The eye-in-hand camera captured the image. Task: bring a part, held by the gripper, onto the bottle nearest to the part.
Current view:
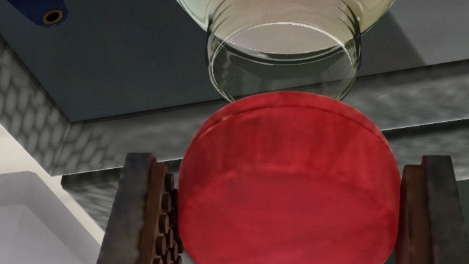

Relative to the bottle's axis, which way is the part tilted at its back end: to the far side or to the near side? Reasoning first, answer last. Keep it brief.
Leading end at [290, 163]
10 mm back along its center line: [288, 205]
If it were straight, that would be at [289, 210]
The difference has a component of 4.6 px to the near side
At about 2.9 px/mm, that's 4.6 / 2.9 = 1.6 mm
Its back end leans asin(1.6 / 10) = 9° that way, so its leading end points to the far side
Answer: near side

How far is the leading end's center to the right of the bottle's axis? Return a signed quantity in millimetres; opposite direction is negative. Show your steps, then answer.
Leading end at [290, 163], bottle at [283, 73]
Gap along the axis ≈ 21.5 mm
Pushed straight on, it lands at [291, 74]
Its miss has a component of 8.0 px right
Scale that way ≈ 5.01 px/mm
Offset = 8.0 / 5.01 = 1.6 mm
Answer: 1.6
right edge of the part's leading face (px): [391, 166]
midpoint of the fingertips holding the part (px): [288, 192]
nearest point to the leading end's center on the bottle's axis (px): [281, 162]
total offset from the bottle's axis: 1.6 mm
